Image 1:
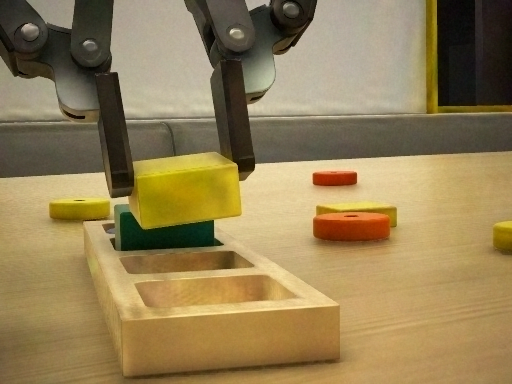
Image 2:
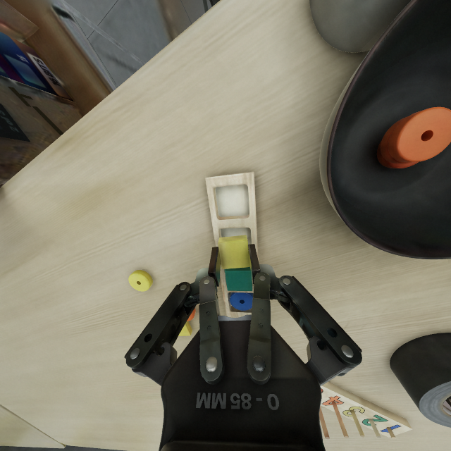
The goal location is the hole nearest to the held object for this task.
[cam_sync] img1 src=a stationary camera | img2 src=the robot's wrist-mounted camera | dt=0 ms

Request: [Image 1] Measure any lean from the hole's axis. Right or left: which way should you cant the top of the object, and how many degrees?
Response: Right, 4 degrees

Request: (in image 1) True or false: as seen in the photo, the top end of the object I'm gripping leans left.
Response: True

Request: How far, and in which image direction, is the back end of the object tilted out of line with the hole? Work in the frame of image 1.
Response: 4° to the left

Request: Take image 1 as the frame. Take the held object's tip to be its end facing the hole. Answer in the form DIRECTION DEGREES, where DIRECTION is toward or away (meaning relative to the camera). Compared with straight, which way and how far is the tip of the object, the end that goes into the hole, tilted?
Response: away 6

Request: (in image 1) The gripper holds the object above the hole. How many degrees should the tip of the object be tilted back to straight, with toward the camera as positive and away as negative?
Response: +6°
